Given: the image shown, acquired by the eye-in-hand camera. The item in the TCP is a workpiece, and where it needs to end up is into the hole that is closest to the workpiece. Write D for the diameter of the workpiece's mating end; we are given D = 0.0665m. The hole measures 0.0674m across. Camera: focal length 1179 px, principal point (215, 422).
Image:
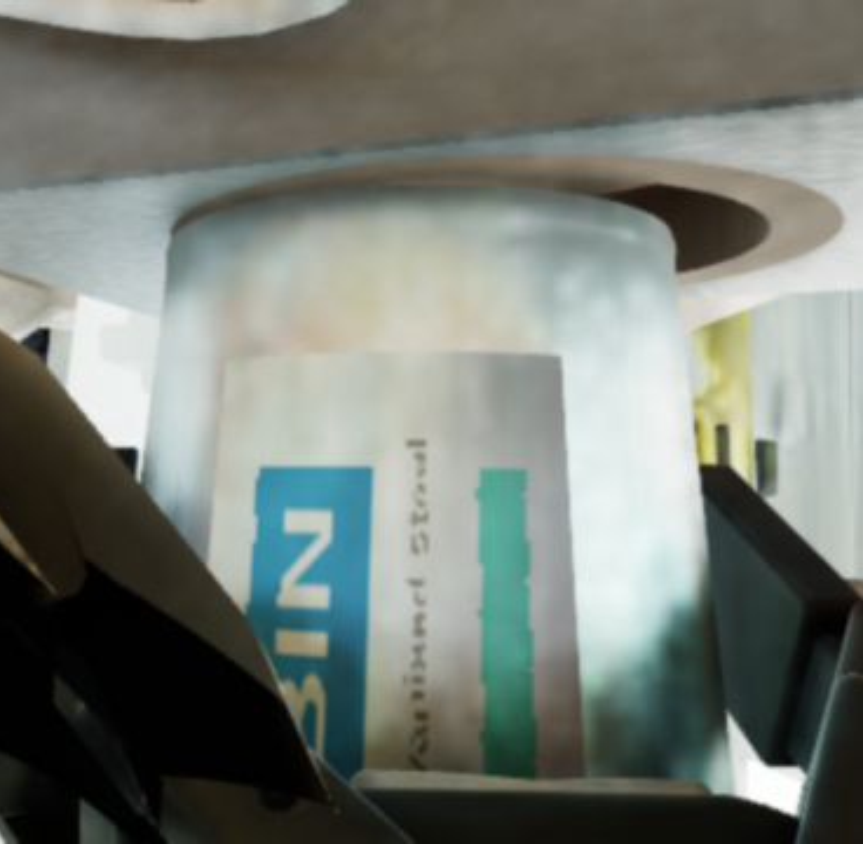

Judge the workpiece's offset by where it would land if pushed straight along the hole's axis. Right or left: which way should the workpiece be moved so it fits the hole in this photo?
right
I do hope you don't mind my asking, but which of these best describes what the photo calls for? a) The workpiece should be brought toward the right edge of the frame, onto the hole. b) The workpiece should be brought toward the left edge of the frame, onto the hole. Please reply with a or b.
a
